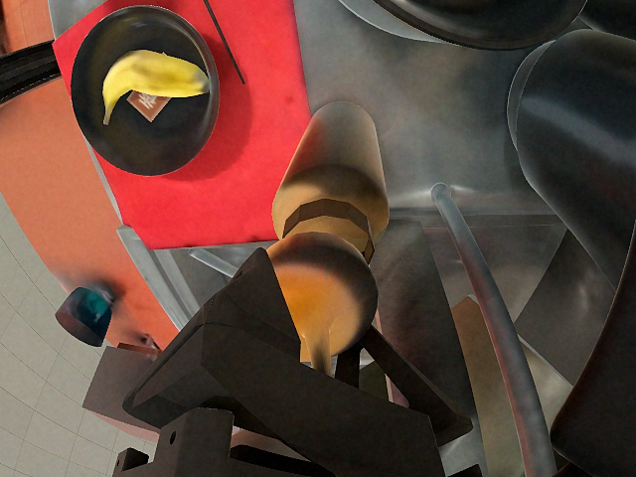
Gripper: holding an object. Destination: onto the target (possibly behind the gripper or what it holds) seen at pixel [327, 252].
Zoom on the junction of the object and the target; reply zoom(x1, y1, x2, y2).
zoom(170, 110, 490, 430)
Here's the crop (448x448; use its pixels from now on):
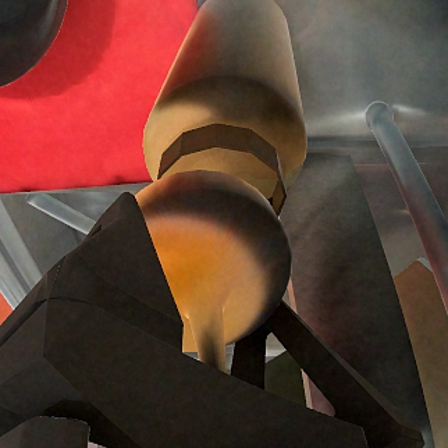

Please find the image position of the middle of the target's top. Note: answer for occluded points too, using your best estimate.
(220, 198)

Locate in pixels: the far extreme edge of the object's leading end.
(199, 322)

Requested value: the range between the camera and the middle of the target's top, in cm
17.5 cm

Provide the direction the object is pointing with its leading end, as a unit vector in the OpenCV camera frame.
[-0.17, -0.36, 0.92]

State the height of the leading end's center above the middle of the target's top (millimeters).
36.1

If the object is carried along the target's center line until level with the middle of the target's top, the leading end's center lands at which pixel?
(201, 185)

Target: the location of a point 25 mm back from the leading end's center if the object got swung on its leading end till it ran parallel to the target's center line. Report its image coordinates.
(192, 316)

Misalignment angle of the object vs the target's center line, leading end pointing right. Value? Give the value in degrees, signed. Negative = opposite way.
-11

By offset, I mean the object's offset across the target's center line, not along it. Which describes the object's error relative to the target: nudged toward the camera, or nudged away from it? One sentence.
It's nudged toward the camera.

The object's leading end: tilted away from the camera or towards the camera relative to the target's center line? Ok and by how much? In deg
19° away

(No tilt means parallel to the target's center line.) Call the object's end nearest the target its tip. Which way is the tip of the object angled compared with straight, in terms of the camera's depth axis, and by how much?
Away from the camera, 19°

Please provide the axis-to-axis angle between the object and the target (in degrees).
22
